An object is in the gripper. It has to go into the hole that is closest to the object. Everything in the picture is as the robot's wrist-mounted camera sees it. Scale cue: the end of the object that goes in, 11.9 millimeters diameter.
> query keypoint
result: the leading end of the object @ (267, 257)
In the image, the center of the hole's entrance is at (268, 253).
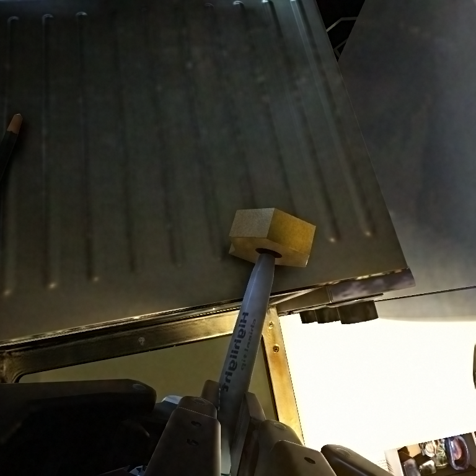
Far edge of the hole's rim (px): (267, 256)
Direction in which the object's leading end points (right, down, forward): [0.28, -0.83, 0.48]
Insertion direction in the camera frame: [0.28, -0.92, 0.28]
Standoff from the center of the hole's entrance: 3.2 mm
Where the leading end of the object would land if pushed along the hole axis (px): (268, 252)
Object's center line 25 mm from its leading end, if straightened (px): (256, 300)
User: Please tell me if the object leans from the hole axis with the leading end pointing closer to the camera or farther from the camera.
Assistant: Farther
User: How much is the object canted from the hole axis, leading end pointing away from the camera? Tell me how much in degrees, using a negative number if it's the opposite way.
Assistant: 12
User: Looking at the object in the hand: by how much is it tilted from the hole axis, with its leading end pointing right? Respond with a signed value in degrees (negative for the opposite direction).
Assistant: 0
